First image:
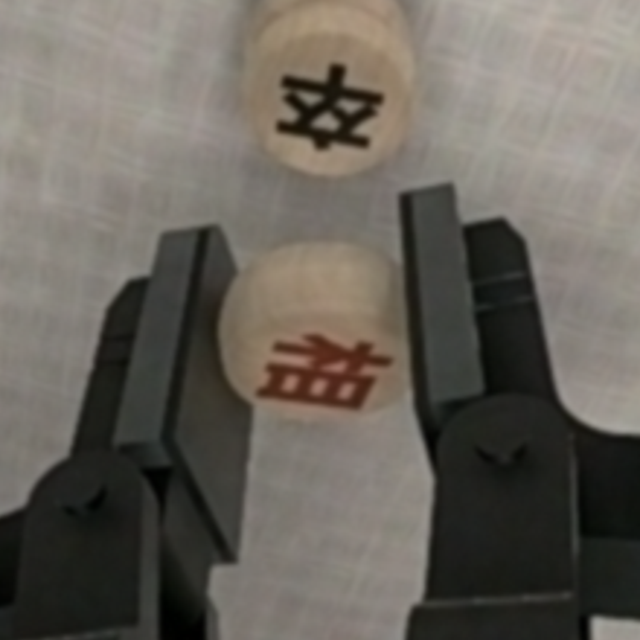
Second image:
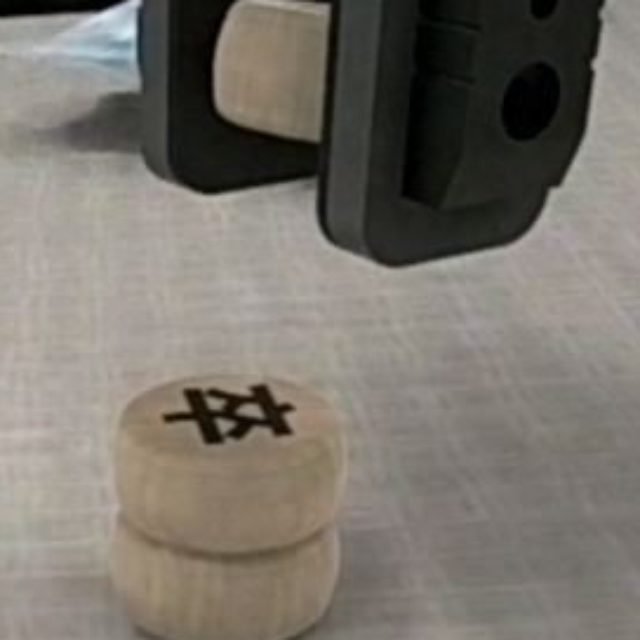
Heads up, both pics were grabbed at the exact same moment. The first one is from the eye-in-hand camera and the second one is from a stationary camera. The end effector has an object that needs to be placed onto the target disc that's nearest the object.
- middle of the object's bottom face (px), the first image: (322, 299)
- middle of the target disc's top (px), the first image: (328, 108)
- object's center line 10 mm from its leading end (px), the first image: (324, 366)
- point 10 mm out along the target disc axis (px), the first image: (325, 147)
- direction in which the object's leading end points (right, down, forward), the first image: [-0.04, -0.62, 0.79]
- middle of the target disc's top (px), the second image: (228, 412)
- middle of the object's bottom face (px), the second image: (333, 131)
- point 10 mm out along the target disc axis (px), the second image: (229, 321)
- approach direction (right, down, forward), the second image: [0.05, 0.85, 0.52]
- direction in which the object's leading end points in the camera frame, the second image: [-0.12, 0.91, 0.40]
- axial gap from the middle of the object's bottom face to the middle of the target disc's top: 27.5 mm
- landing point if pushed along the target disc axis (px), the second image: (322, 394)
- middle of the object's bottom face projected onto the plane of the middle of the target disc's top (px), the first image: (332, 174)
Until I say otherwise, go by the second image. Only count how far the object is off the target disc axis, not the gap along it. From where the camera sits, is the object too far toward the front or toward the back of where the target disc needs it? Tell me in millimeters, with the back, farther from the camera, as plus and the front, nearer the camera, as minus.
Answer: +4.8 mm
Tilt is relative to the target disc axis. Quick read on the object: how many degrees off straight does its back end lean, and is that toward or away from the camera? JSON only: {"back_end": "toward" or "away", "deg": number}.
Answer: {"back_end": "away", "deg": 8.4}
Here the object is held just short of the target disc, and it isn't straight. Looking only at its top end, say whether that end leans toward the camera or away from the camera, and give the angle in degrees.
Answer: Away from the camera, 8.4°
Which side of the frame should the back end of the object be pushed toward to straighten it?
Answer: Left
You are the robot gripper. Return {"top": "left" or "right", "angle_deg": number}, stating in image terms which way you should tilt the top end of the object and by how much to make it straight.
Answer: {"top": "left", "angle_deg": 8.5}
